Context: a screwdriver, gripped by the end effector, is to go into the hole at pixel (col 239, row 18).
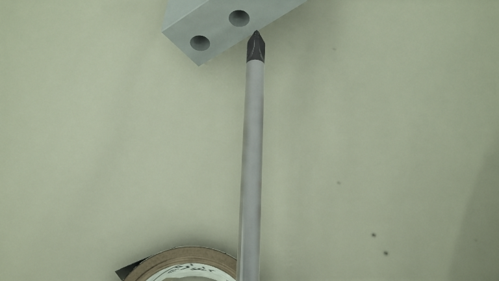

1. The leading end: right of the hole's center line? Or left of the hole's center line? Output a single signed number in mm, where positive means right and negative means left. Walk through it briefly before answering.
Leading end at (256, 31), hole at (239, 18)
Gap along the axis ≈ 8.8 mm
Pushed straight in, it lands at (257, 11)
Its miss has a component of 18.0 px right
Scale that way ≈ 3.55 px/mm
Offset = 18.0 / 3.55 = 5.1 mm
Answer: +5.1
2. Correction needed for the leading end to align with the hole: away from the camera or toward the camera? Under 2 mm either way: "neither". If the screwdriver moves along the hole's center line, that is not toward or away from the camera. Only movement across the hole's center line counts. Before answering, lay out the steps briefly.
Leading end at (256, 31), hole at (239, 18)
Gap along the axis ≈ 8.8 mm
Pushed straight in, it lands at (257, 11)
Its miss has a component of 8.1 px toward the camera
Scale that way ≈ 2.94 px/mm
Offset = 8.1 / 2.94 = 2.8 mm
Answer: away
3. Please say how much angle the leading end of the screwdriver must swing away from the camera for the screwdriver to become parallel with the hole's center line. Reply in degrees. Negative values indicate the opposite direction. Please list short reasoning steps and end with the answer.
If it were straight, the screwdriver would be seen about 37° from end-on
It's seen about 49° from end-on
Its tail end leans 49 - 37 = 12° away from the camera, so its leading end points toward the camera
Answer: +12
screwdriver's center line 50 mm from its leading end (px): (249, 199)
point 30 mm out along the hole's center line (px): (232, 91)
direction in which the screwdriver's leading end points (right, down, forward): [0.04, -0.86, 0.52]
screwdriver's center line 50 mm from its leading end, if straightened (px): (248, 176)
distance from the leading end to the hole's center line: 5.8 mm
